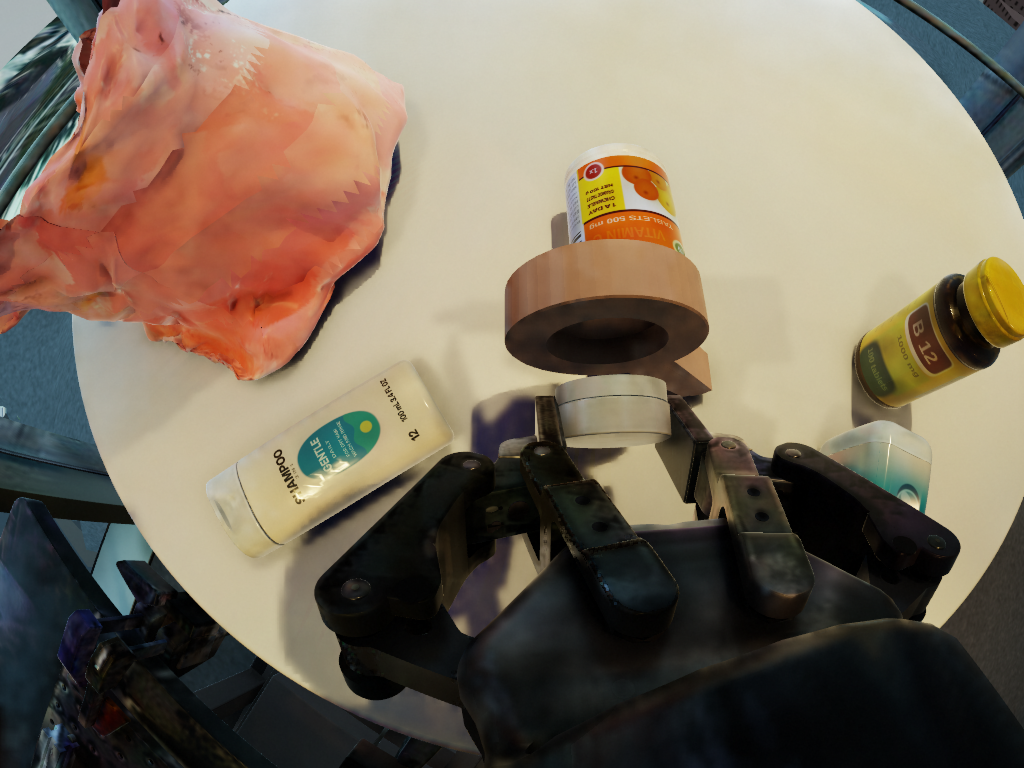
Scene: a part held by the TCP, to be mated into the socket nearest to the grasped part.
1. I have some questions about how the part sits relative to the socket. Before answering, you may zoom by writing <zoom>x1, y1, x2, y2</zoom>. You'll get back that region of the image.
<zoom>520, 240, 740, 460</zoom>
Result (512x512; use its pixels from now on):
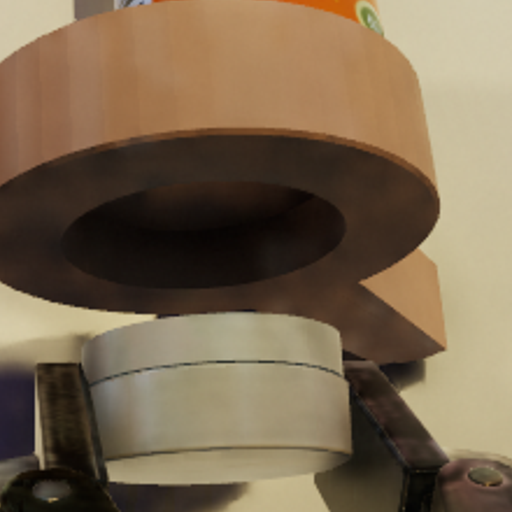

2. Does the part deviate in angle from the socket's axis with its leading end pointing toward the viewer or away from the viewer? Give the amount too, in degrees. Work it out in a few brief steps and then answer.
If it were straight, the part would be seen about 74° from end-on
It's seen about 77° from end-on
Its rear end leans 77 - 74 = 3° away from the viewer, so its leading end points toward the viewer
Answer: 3 degrees toward

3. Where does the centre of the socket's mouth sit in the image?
(204, 241)

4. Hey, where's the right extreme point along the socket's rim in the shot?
(345, 231)

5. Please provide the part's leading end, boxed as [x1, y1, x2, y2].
[82, 312, 339, 374]

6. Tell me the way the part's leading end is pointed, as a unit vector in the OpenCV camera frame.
[-0.01, -0.97, 0.24]

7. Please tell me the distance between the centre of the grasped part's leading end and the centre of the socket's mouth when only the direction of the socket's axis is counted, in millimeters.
16.4

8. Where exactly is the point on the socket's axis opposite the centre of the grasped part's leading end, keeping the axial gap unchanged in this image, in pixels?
(211, 346)

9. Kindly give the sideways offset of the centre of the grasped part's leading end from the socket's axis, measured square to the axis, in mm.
0.2
